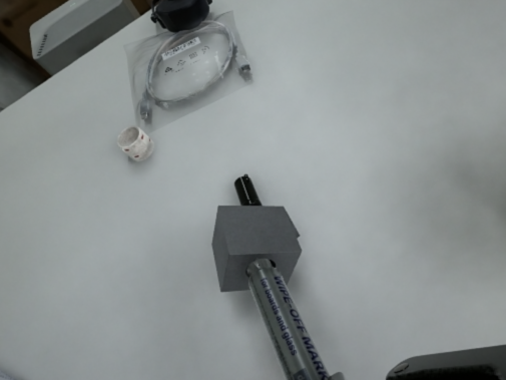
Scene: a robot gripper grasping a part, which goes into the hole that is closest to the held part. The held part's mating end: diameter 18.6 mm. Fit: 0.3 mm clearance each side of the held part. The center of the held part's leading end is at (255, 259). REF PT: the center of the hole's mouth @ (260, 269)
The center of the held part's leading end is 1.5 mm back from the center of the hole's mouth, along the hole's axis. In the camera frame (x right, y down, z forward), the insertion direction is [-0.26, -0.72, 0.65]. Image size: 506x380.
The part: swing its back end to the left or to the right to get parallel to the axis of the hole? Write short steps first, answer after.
Leading end at (255, 259)
50 mm back along its center line: (288, 333)
If it were straight, that would be at (278, 338)
The difference has a component of 10.3 px to the right
At about 2.07 px/mm, that's 10.3 / 2.07 = 5.0 mm
Its back end leans asin(5.0 / 50) = 6° that way, so its leading end points to the left
Answer: left
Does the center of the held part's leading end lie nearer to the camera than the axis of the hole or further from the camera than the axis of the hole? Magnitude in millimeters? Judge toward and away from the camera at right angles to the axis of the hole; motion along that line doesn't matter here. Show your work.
Leading end at (255, 259), hole at (260, 269)
Gap along the axis ≈ 1.5 mm
Pushed straight in, it lands at (255, 257)
Its miss has a component of 12.9 px nearer to the camera
Scale that way ≈ 1.0 px/mm
Offset = 12.9 / 1.0 = 12.9 mm
Answer: nearer, 12.9 mm
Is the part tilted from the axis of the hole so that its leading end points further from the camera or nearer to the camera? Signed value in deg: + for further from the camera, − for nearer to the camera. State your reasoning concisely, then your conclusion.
Leading end at (255, 259)
50 mm back along its center line: (288, 333)
If it were straight, that would be at (278, 338)
The difference has a component of 0.8 px nearer to the camera
At about 0.88 px/mm, that's 0.8 / 0.88 = 0.9 mm
Its back end leans asin(0.9 / 50) = 1° that way, so its leading end points further from the camera
Answer: 1
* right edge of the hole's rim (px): (275, 264)
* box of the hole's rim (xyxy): [245, 259, 275, 278]
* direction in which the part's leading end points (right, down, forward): [-0.35, -0.67, 0.65]
